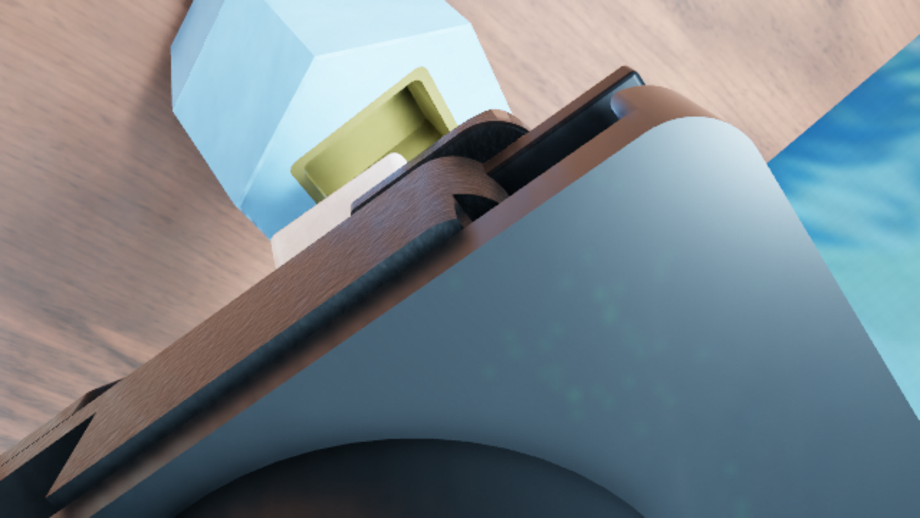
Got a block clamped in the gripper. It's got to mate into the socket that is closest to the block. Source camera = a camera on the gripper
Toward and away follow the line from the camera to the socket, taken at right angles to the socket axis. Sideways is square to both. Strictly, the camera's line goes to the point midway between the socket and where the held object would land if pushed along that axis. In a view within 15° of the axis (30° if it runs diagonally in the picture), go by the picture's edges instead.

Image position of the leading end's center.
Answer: (374, 239)
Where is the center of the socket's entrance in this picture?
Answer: (389, 164)
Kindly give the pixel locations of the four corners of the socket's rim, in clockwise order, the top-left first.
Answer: (300, 167), (418, 76), (466, 161), (363, 243)
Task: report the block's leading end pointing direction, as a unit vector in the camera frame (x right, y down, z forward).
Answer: [-0.27, -0.61, 0.74]
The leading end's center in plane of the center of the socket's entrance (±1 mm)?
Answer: no
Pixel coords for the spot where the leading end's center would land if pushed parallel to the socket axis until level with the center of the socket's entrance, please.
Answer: (326, 177)
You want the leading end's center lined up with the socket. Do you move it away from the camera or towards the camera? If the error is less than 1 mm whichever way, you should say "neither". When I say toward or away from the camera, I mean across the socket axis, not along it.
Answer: away
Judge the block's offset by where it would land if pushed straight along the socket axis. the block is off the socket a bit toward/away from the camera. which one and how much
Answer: toward, 9.3 mm
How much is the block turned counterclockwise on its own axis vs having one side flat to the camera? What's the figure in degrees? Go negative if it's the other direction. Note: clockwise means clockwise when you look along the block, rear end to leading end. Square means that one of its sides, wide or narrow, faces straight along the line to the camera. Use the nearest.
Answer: 19.8
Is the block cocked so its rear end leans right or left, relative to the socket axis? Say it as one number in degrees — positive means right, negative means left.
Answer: -11.2
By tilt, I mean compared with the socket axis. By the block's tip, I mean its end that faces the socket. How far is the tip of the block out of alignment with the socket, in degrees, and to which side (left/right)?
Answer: 11.2 degrees, right
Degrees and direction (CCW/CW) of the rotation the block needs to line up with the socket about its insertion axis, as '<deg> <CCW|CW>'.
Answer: 5.6 CW
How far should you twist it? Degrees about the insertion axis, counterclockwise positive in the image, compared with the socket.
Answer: -5.6
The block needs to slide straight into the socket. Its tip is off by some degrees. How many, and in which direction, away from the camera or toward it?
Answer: 13.5 degrees, away from the camera.
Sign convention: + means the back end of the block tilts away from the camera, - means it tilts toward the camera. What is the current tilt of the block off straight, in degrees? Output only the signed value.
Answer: -13.5
